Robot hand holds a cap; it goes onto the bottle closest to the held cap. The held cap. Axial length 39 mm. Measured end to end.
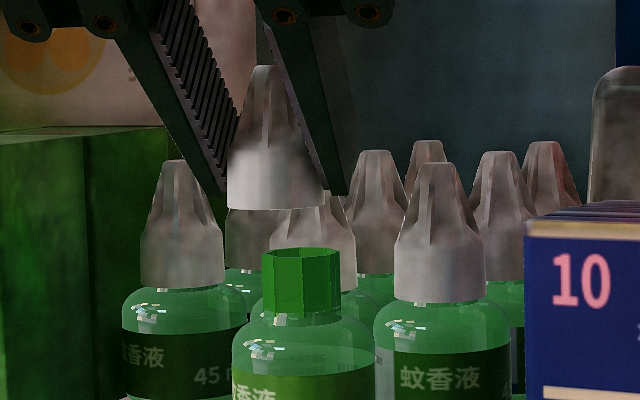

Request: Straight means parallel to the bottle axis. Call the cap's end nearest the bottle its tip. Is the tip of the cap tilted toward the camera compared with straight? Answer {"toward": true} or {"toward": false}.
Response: {"toward": true}
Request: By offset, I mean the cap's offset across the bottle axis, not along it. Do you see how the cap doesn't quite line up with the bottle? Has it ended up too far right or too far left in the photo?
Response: It's ended up too far left.
